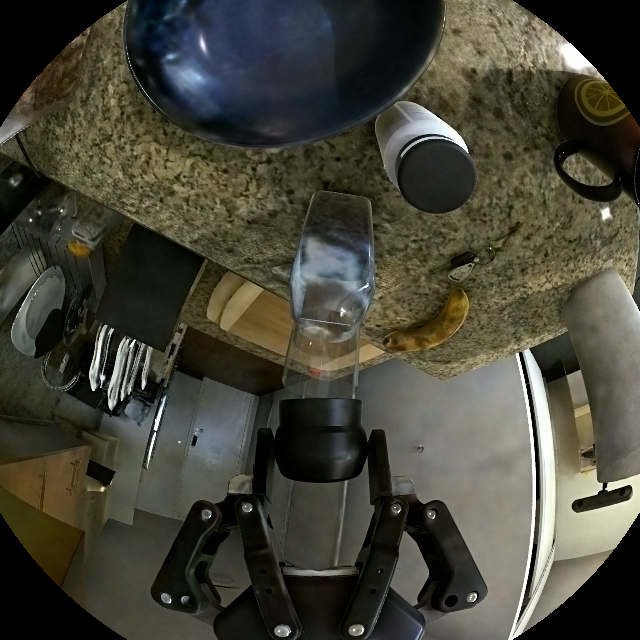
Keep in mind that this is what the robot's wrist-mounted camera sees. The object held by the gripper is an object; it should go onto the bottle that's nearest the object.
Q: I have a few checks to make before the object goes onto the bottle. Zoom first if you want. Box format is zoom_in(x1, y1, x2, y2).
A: zoom_in(240, 350, 390, 500)
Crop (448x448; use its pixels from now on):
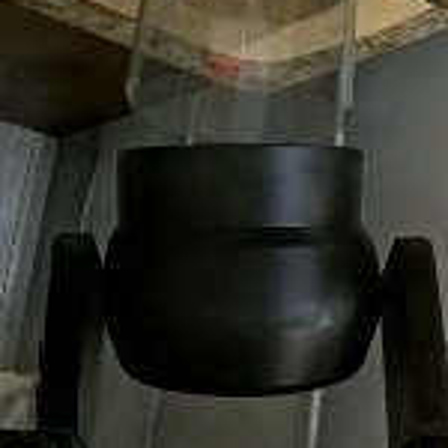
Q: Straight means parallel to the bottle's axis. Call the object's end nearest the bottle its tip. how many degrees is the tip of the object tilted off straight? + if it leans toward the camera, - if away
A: +11°
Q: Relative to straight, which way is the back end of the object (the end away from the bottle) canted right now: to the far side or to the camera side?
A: Far side
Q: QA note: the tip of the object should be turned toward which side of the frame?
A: Right
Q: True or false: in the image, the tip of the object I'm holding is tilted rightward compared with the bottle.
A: False
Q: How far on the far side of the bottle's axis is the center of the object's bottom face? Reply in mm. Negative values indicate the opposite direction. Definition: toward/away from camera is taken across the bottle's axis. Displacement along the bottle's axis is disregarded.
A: +0.7
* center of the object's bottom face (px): (240, 155)
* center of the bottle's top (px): (236, 115)
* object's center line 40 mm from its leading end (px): (241, 361)
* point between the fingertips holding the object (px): (242, 246)
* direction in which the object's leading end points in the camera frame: [0.00, -0.92, 0.39]
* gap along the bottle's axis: 7.7 mm
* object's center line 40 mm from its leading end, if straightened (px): (215, 364)
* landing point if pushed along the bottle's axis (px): (245, 117)
